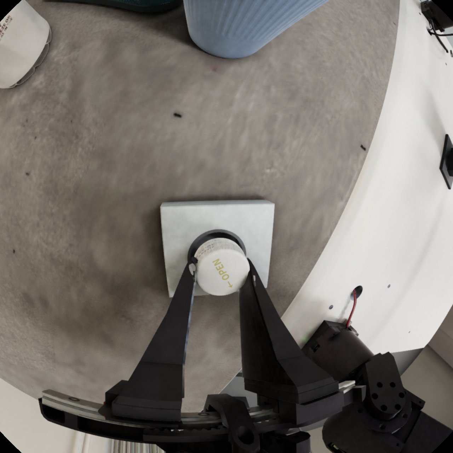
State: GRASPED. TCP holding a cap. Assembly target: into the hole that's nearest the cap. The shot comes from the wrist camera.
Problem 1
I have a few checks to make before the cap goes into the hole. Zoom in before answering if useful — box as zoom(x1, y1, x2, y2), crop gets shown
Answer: zoom(170, 200, 290, 320)
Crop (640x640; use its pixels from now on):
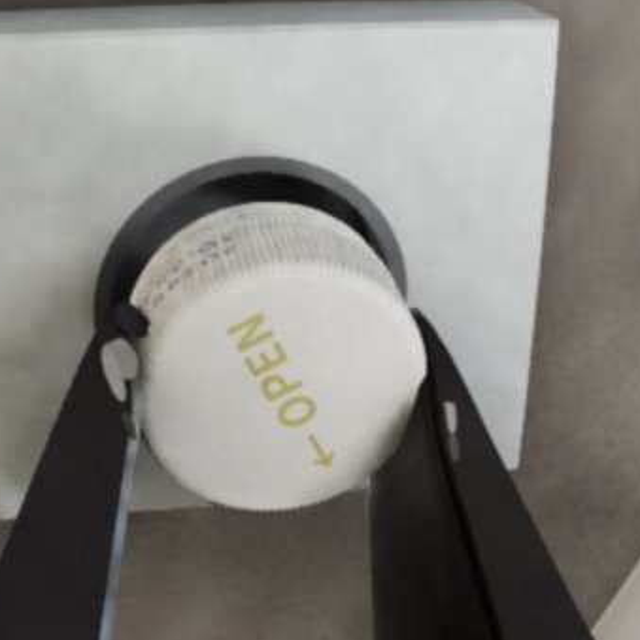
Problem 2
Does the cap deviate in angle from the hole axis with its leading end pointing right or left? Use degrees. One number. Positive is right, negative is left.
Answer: 1.9
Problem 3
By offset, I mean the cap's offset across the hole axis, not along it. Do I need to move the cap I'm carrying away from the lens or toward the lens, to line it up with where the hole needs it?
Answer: I need to move it away from the lens.
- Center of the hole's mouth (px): [253, 308]
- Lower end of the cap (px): [260, 325]
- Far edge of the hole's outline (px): [298, 420]
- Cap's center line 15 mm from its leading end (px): [284, 397]
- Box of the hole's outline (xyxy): [110, 172, 391, 430]
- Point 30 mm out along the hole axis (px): [304, 436]
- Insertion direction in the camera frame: [-0.20, -0.28, 0.94]
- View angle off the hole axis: 26.8 degrees
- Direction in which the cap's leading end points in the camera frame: [-0.19, -0.33, 0.93]
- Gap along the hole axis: 11.6 mm
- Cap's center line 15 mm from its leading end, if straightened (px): [287, 391]
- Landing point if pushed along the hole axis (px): [244, 283]
